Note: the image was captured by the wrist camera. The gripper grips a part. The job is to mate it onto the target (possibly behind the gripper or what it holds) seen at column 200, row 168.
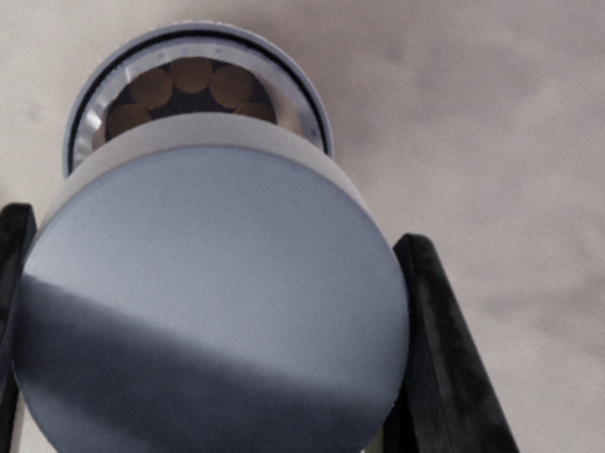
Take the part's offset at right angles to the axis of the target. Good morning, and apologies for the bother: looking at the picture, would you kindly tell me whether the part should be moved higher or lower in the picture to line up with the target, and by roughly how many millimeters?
Higher, by 14.3 mm
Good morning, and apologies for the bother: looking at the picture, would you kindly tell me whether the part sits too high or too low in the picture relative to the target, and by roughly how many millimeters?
Too low, by 14.3 mm
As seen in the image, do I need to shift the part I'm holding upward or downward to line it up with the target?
upward
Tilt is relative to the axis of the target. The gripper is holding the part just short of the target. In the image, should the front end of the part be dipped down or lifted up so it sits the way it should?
down
